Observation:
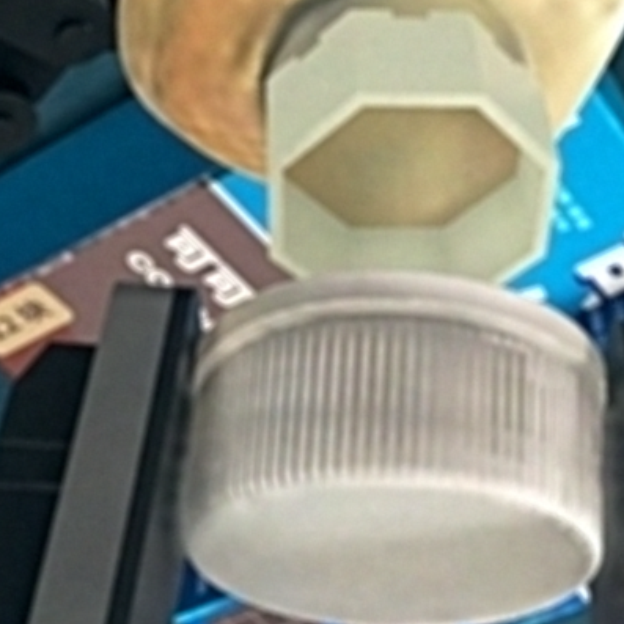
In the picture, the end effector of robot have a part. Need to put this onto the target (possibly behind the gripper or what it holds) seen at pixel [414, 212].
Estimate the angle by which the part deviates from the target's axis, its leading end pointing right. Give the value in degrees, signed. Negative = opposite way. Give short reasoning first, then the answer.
Leading end at [400, 379]
10 mm back along its center line: [395, 480]
If it were straight, that would be at [409, 464]
The difference has a component of 15.5 px left
At about 11.62 px/mm, that's 15.5 / 11.62 = 1.3 mm
Its tail end leans asin(1.3 / 10) = 7° that way, so its leading end points right
Answer: 7
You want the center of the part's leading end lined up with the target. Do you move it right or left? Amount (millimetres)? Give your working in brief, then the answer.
Leading end at [400, 379], target at [414, 212]
Gap along the axis ≈ 23.1 mm
Pushed straight on, it lands at [382, 215]
Its miss has a component of 31.3 px left
Scale that way ≈ 9.82 px/mm
Offset = 31.3 / 9.82 = 3.2 mm
Answer: Right, 3.2 mm
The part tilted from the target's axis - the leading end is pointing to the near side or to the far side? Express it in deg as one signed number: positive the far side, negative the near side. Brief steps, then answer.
If it were straight, the part would be seen about 47° from end-on
It's seen about 61° from end-on
Its tail end leans 61 - 47 = 14° to the far side, so its leading end points to the near side
Answer: -14
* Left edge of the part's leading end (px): [197, 379]
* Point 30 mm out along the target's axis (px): [442, 434]
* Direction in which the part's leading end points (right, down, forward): [0.02, -0.87, 0.49]
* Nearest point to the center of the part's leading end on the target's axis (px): [435, 376]
